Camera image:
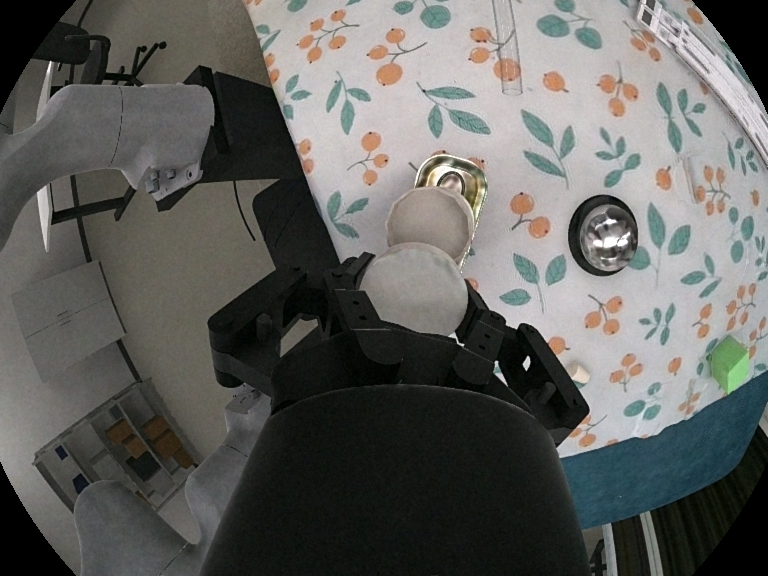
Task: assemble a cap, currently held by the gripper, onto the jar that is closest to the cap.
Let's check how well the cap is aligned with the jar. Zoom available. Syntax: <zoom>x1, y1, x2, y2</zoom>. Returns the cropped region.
<zoom>330, 180, 590, 440</zoom>
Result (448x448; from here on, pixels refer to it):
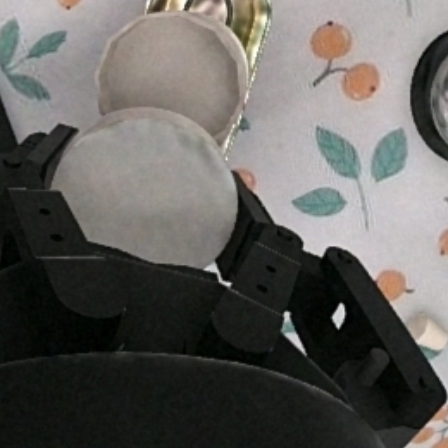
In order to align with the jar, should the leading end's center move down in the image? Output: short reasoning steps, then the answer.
Leading end at [142, 194], jar at [168, 87]
Gap along the axis ≈ 14.2 mm
Pushed straight on, it lands at [152, 180]
Its miss has a component of 94.0 px down in the image
Scale that way ≈ 3.01 px/mm
Offset = 94.0 / 3.01 = 31.2 mm
Final answer: No
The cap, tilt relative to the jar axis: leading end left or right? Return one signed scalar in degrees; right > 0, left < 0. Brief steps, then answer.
Leading end at [142, 194]
10 mm back along its center line: [143, 208]
If it were straight, that would be at [135, 206]
The difference has a component of 8.3 px right
At about 3.39 px/mm, that's 8.3 / 3.39 = 2.4 mm
Its back end leans asin(2.4 / 10) = 14° that way, so its leading end points left
Final answer: -14
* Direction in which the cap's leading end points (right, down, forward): [0.07, -0.38, 0.92]
